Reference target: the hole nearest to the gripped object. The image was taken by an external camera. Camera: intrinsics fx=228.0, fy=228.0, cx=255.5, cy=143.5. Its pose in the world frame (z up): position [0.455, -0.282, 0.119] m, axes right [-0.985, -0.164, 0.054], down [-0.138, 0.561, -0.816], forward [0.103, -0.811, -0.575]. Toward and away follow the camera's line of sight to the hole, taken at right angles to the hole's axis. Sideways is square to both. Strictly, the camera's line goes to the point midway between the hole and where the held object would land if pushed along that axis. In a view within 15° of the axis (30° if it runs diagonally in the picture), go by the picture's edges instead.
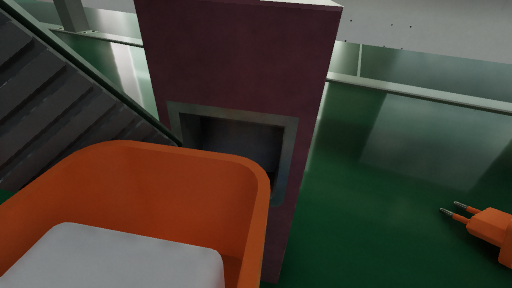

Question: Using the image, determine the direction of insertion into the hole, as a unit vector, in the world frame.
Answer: [0.00, -1.00, 0.00]
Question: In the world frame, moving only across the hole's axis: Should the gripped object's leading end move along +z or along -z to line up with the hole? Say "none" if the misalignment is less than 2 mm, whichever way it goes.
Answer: -z
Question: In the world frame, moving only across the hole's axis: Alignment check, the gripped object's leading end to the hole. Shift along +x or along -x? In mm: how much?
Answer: 0.8 mm -x
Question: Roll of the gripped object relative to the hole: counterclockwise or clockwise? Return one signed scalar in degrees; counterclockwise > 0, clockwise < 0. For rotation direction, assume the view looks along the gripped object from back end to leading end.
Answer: 1
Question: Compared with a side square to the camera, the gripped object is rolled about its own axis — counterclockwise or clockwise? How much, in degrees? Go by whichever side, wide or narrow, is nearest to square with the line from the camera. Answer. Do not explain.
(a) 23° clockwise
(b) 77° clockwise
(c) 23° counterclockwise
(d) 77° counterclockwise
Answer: c
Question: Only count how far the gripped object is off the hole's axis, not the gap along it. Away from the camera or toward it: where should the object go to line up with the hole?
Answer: Away from it
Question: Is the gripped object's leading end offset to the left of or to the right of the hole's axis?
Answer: Left
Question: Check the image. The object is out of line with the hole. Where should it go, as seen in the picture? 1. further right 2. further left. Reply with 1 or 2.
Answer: 1
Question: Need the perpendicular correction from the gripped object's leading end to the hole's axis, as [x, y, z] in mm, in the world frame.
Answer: [-0.8, 0.0, -10.9]
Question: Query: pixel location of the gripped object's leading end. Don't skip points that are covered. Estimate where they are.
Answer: [192, 207]
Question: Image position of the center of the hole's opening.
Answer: [231, 160]
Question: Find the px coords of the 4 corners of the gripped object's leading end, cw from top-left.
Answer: [109, 137], [259, 158], [252, 257], [149, 238]
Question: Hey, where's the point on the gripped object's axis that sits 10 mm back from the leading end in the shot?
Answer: [170, 250]
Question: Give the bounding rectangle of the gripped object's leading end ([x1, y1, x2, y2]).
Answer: [109, 137, 259, 257]
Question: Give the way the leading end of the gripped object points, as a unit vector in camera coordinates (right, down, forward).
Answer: [0.16, -0.57, 0.81]
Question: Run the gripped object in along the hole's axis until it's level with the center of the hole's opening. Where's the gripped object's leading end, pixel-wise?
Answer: [228, 134]
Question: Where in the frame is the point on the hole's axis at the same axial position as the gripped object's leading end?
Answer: [200, 237]
